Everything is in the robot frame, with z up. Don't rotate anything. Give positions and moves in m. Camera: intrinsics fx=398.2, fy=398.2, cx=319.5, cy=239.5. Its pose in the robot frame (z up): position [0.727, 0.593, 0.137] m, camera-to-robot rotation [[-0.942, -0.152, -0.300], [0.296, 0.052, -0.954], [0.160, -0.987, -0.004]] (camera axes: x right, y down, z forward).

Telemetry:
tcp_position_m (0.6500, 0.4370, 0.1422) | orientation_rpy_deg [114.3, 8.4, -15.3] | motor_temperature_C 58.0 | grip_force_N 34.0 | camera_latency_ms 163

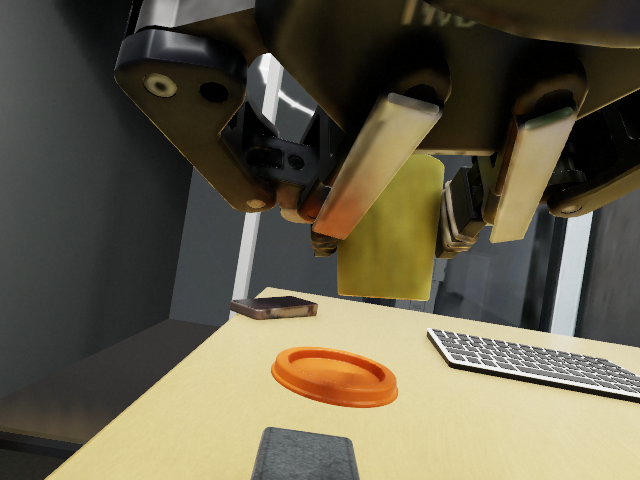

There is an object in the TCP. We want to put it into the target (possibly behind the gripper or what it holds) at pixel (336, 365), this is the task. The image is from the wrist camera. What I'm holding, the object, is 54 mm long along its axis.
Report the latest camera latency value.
163 ms
